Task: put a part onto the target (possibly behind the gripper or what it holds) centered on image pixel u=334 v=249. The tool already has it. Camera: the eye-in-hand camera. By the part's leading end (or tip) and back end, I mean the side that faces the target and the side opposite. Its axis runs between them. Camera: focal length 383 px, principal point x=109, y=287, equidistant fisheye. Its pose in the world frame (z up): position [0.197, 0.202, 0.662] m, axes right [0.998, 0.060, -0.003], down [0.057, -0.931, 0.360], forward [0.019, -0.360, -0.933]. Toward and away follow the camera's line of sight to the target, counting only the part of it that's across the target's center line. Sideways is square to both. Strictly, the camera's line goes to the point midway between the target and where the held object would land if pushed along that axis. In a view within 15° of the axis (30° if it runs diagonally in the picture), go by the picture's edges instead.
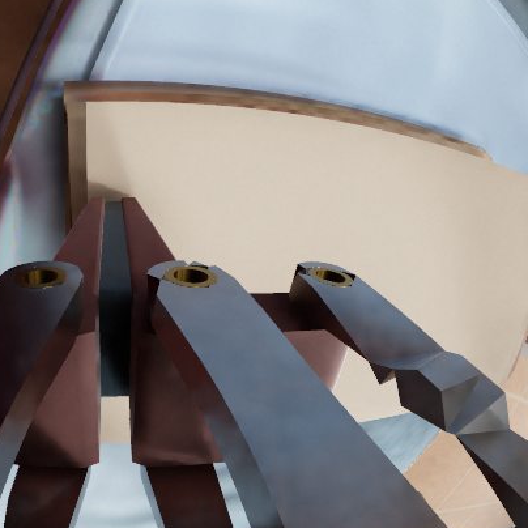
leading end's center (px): x=412, y=297
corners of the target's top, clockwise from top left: x=73, y=104, x=489, y=154, x=452, y=342, x=87, y=374
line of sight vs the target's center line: 36°
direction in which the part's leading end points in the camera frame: [0.02, -0.34, 0.94]
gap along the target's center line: 39.7 mm
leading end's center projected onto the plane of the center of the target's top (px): x=360, y=265
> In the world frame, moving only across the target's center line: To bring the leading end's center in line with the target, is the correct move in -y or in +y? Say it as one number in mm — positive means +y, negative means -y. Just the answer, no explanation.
+6.2
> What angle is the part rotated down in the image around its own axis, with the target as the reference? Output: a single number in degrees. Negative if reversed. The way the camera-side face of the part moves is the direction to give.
-1
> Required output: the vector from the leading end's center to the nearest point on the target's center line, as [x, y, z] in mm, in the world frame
[-18.3, 6.2, 0.0]
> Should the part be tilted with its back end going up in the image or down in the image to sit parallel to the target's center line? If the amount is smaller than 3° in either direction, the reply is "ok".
ok
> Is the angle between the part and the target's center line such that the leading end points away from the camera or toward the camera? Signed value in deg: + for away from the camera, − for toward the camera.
+1
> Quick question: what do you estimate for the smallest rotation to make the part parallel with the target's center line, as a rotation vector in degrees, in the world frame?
[1, 1, 0]
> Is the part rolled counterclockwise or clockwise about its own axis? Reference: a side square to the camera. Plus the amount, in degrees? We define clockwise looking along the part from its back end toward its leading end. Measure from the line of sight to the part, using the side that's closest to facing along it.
counterclockwise, 21°
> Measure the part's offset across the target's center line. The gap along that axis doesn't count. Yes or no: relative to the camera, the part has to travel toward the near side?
Yes
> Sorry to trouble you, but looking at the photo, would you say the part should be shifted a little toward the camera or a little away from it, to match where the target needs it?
toward
